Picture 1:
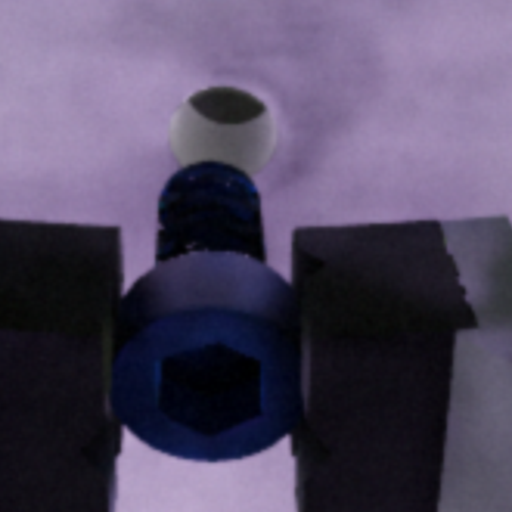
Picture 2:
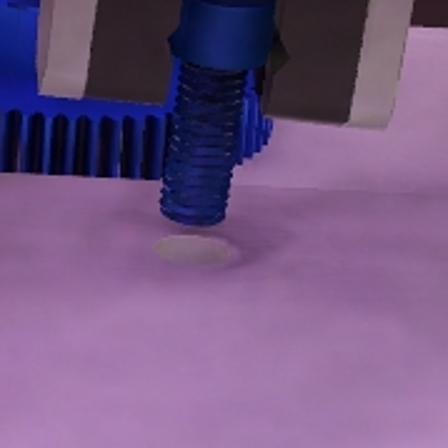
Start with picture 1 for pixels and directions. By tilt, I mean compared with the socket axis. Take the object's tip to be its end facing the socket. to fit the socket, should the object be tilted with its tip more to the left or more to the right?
right
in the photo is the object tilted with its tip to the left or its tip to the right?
left
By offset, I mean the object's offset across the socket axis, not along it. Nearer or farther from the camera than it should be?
farther
